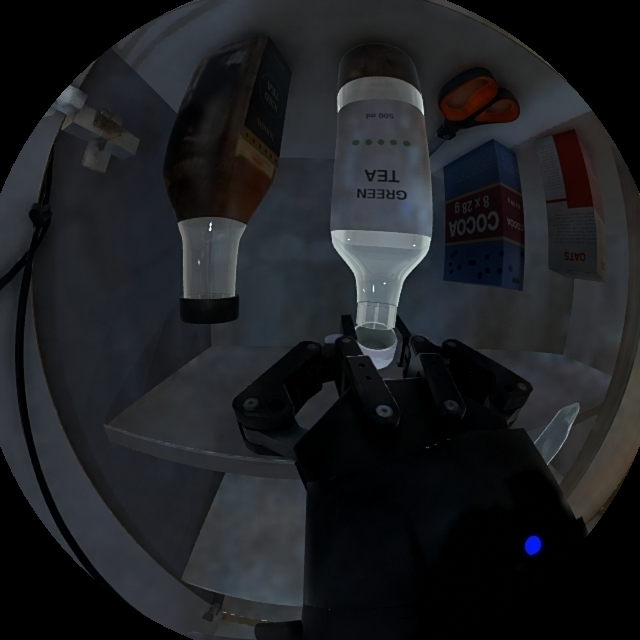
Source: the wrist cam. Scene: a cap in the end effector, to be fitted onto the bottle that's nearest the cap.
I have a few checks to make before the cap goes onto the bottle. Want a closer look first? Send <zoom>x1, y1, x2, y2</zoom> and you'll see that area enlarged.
<zoom>320, 260, 420, 360</zoom>
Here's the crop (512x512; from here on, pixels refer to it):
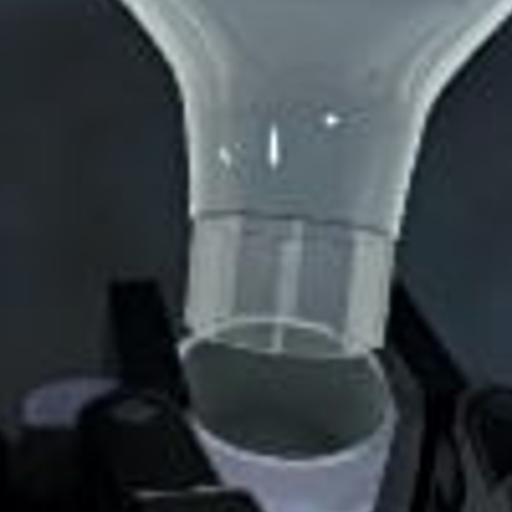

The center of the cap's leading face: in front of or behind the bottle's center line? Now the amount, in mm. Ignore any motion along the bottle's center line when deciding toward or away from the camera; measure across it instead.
Can't tell exactly from this view: probably between 9.0 mm in front and 5.0 mm behind. A closer look or another angle would help.

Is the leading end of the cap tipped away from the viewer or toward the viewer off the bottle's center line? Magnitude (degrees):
25° toward

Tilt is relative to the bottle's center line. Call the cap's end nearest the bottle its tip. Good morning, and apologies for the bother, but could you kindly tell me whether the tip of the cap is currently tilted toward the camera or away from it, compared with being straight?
Toward
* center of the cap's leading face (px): (281, 386)
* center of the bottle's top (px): (283, 334)
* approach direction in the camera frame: [0.06, -0.98, -0.19]
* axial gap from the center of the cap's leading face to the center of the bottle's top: 6.5 mm
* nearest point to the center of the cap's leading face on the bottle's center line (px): (277, 385)
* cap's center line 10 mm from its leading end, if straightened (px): (272, 461)
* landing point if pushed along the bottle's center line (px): (287, 335)
